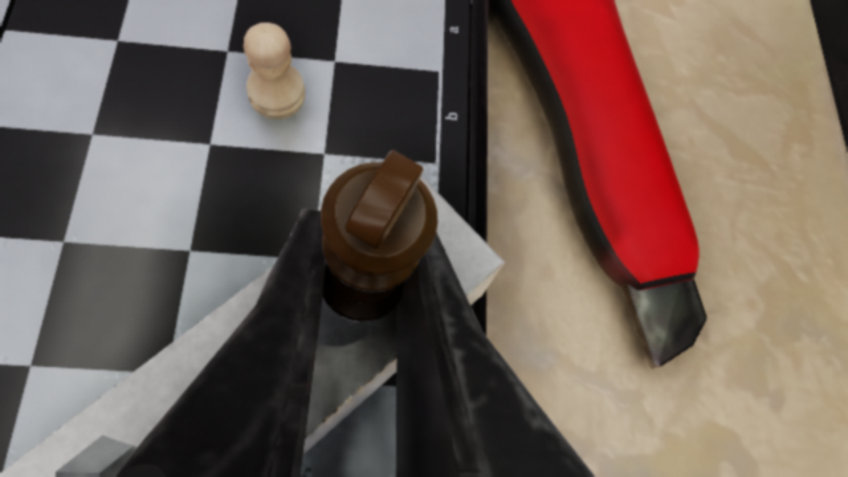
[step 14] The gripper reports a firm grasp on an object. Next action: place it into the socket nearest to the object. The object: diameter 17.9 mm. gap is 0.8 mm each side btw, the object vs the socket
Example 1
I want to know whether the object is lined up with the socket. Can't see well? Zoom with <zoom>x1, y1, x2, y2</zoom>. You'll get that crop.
<zoom>200, 110, 500, 410</zoom>
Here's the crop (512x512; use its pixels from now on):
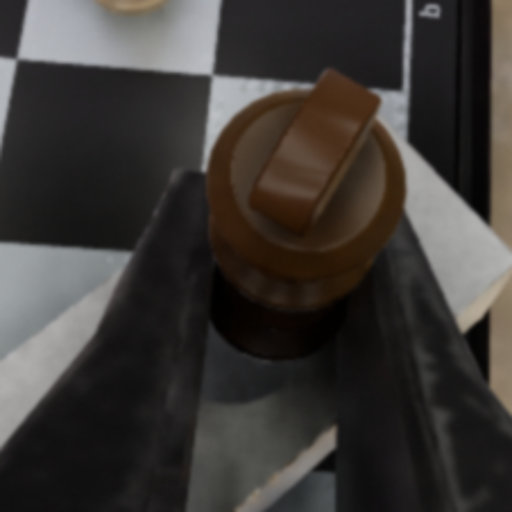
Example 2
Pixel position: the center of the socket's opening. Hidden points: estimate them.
(233, 325)
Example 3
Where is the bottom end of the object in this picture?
(276, 293)
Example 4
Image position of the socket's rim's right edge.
(313, 322)
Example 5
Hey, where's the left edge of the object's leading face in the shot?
(204, 296)
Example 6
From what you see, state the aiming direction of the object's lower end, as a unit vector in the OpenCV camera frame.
[-0.15, 0.28, 0.95]
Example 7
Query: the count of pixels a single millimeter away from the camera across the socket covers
7.8
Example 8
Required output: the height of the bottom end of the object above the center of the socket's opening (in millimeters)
3
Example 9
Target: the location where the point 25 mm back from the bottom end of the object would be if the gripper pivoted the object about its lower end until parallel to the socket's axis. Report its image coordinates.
(278, 222)
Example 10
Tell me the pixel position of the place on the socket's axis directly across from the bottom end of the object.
(233, 318)
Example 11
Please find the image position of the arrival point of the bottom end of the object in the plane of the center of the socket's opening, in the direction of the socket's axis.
(276, 301)
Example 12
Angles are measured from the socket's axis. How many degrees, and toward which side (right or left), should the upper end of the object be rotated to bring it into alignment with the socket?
3° to the left
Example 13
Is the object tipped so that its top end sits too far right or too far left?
right
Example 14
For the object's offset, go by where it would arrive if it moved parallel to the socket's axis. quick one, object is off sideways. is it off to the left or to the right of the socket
to the right
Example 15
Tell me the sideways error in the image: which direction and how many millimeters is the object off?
Right, 5 mm
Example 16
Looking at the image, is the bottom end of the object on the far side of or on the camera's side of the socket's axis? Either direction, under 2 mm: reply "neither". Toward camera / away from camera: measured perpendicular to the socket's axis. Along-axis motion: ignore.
Far side
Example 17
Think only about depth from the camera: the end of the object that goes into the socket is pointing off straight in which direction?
Away from the camera
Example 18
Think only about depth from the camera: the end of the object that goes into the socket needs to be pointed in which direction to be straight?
Toward the camera
